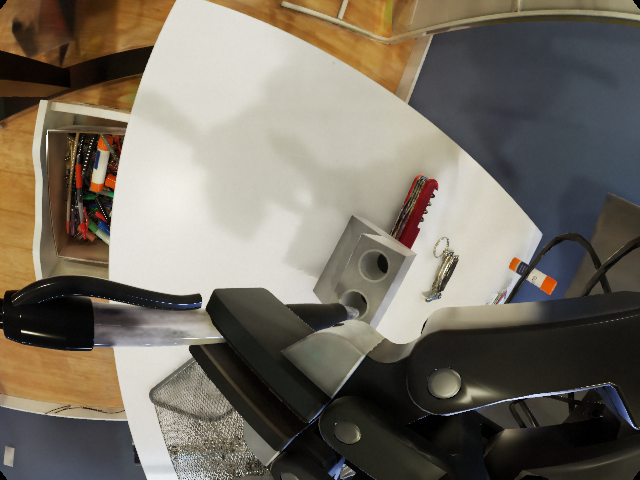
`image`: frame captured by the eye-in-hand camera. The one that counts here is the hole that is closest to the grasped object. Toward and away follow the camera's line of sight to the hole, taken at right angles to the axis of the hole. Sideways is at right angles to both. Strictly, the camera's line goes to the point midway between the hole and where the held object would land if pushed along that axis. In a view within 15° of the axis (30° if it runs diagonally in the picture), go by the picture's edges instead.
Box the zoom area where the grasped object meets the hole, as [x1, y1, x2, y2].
[300, 260, 400, 360]
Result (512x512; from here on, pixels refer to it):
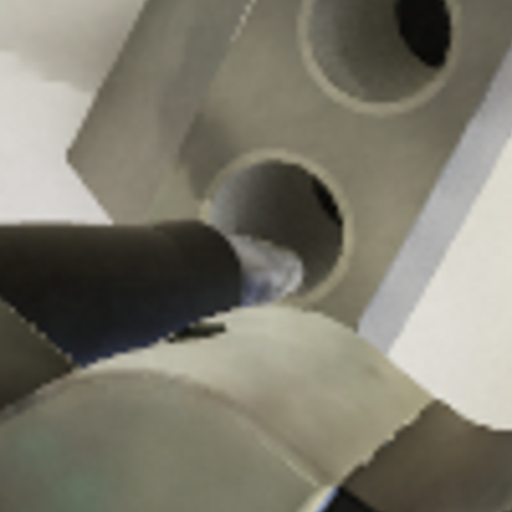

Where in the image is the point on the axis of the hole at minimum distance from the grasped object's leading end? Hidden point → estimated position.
(273, 231)

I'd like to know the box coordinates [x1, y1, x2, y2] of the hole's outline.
[209, 160, 343, 299]

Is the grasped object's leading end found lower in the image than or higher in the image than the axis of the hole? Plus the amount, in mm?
4.0 mm lower

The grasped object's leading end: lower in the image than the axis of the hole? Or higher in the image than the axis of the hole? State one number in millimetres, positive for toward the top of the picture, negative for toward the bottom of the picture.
-4.0

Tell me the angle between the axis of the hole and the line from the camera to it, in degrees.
23.3

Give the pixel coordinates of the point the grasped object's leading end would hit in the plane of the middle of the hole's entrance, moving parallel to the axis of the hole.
(286, 269)

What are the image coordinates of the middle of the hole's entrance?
(275, 230)

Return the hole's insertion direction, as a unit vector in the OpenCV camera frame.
[0.46, 0.02, 0.89]

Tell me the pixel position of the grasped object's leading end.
(284, 270)

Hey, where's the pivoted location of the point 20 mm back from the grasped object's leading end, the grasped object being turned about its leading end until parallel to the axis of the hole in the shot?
(206, 320)
